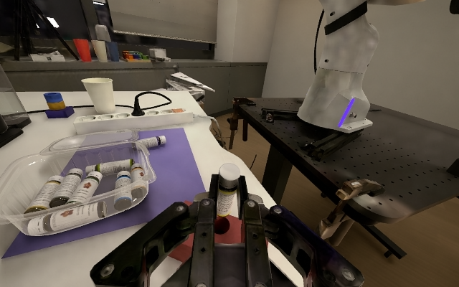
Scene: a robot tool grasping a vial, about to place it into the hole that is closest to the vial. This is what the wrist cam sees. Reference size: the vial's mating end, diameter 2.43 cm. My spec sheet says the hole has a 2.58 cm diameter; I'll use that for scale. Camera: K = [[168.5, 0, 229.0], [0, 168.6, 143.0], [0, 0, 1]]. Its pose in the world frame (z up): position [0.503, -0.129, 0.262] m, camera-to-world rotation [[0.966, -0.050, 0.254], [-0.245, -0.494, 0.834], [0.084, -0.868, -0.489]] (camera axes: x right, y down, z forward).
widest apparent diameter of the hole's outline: 20 px
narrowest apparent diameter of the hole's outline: 18 px
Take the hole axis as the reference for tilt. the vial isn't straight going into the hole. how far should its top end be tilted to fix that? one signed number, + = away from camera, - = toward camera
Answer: +14°
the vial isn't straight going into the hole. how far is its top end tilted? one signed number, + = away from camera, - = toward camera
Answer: -14°
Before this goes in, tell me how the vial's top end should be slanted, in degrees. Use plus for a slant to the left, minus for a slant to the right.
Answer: +3°
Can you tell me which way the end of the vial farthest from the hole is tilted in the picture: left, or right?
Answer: Right
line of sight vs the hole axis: 35°
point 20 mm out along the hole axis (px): [221, 214]
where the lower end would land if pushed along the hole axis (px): [221, 218]
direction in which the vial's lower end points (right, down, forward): [-0.12, 0.72, 0.69]
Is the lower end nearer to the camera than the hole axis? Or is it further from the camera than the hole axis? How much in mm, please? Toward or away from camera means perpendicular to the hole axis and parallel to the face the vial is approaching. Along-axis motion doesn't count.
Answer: further, 9.6 mm
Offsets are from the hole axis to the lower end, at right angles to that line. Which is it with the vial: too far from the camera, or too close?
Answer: Too far from the camera, 9.6 mm.
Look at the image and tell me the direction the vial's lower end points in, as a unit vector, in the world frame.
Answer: [0.02, 0.25, -0.97]
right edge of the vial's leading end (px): [231, 209]
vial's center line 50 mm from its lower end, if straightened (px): [225, 178]
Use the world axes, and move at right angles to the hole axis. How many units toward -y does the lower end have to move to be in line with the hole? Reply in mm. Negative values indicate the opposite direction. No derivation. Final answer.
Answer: 9.0
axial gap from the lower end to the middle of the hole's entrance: 19.9 mm
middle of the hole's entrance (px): [220, 224]
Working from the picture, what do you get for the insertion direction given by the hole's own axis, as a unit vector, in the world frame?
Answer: [0.00, 0.00, -1.00]
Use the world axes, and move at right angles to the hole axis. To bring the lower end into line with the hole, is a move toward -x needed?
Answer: yes
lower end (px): [222, 208]
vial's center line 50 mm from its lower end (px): [226, 187]
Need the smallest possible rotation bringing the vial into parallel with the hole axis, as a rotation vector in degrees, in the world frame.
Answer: [-14, 1, 0]
